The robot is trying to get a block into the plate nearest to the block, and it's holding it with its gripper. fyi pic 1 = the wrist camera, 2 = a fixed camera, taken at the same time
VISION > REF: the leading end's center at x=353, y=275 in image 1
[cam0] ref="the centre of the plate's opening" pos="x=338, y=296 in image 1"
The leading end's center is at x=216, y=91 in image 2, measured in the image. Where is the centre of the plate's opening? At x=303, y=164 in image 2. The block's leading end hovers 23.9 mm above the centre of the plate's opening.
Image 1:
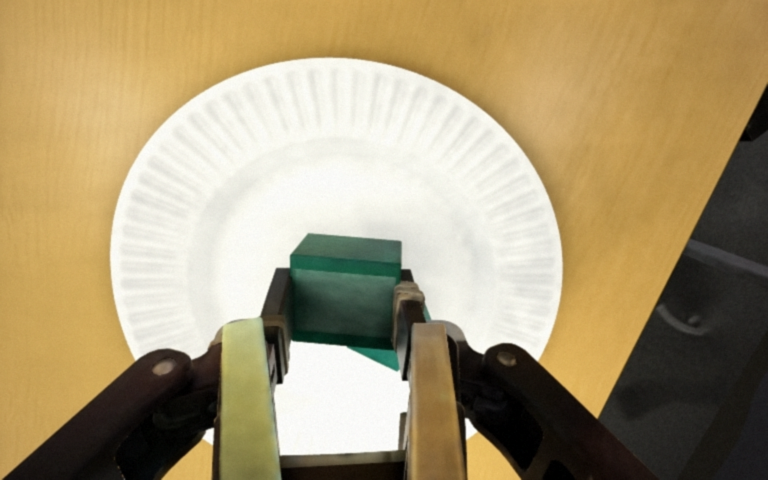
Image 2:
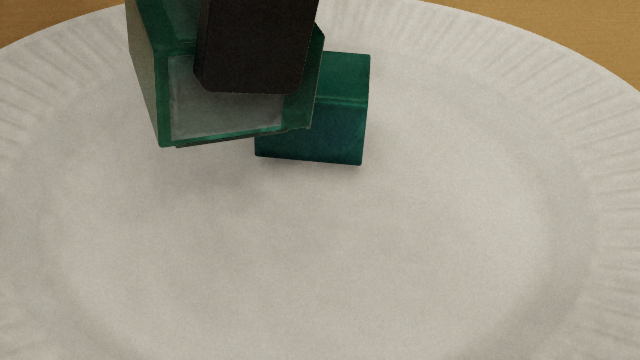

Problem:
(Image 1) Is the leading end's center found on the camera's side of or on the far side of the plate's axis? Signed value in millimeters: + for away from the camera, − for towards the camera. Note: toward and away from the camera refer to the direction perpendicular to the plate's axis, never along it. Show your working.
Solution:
Image 1: leading end at x=353, y=275, plate at x=338, y=296
Image 2: leading end at x=216, y=91, plate at x=303, y=164
Let g be the gap along the axis, d the offset away from image 1's camera, and s the offset to the right in image 1
s ≈ 6.2 mm
In image 1 it looks -10.1 mm out along the axis: 0.43 g + 0.9 d - 0.03 s = -10.1
In image 2 it looks 18.1 mm out along the axis: 0.8 g + 0.2 d + 0.57 s = 18.1
Solving: g = 23.8 mm, d = -22.4 mm
=> -22.4
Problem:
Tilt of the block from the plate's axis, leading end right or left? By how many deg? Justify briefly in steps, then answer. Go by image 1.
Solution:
Leading end at x=353, y=275
20 mm back along its center line: x=346, y=296
If it were straight, that would be at x=352, y=294
The difference has a component of 5.6 px left
At about 2.56 px/mm, that's 5.6 / 2.56 = 2.2 mm
Its tail end leans asin(2.2 / 20) = 6° that way, so its leading end points right
=> right, 6°
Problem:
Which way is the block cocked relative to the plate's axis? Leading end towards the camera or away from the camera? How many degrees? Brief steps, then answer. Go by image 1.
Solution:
Leading end at x=353, y=275
20 mm back along its center line: x=346, y=296
If it were straight, that would be at x=352, y=294
The difference has a component of 2.9 px away from the camera
At about 2.34 px/mm, that's 2.9 / 2.34 = 1.2 mm
Its tail end leans asin(1.2 / 20) = 3° that way, so its leading end points towards the camera
=> towards, 3°
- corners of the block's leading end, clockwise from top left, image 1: x=307, y=231, x=402, y=239, x=395, y=315, x=307, y=307
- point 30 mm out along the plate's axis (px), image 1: x=334, y=325
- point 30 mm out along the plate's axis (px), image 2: x=306, y=71
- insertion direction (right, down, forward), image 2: [-0.04, 0.78, 0.62]
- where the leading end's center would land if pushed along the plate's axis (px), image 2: x=221, y=165
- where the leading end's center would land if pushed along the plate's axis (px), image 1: x=354, y=257
